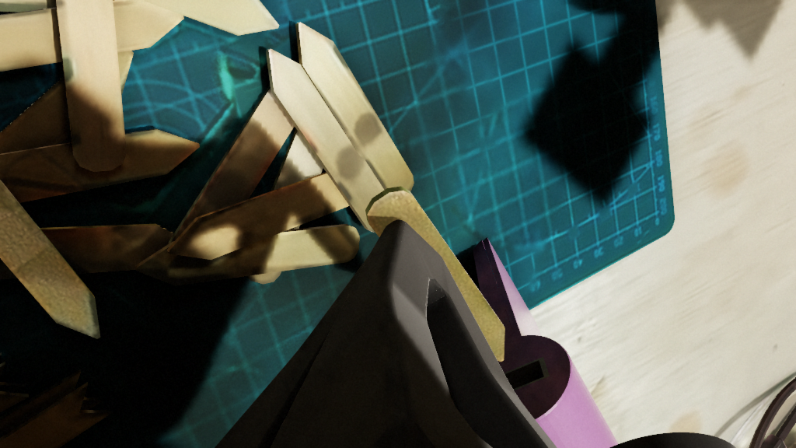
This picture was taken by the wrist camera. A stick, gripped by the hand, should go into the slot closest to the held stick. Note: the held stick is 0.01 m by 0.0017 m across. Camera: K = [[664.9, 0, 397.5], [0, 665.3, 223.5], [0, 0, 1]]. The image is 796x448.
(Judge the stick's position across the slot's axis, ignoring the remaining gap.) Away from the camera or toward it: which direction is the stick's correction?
Away from the camera.
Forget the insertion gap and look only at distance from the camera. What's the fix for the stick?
Move it away from the camera.
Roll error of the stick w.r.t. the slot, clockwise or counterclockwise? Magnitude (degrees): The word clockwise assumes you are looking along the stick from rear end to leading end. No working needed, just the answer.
counterclockwise, 10.8 degrees
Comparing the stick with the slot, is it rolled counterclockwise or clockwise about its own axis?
counterclockwise
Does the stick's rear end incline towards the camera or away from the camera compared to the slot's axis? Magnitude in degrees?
towards, 6.7 degrees
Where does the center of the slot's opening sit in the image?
(515, 379)
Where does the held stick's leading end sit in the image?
(501, 358)
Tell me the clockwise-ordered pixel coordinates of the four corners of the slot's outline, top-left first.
(487, 381), (538, 360), (544, 376), (491, 398)
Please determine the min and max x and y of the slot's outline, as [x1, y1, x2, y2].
[487, 360, 544, 398]
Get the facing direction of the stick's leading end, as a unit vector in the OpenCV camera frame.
[0.49, 0.66, 0.57]
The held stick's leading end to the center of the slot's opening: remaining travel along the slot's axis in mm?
10.0 mm
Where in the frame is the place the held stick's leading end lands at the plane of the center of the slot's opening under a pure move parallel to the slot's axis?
(517, 384)
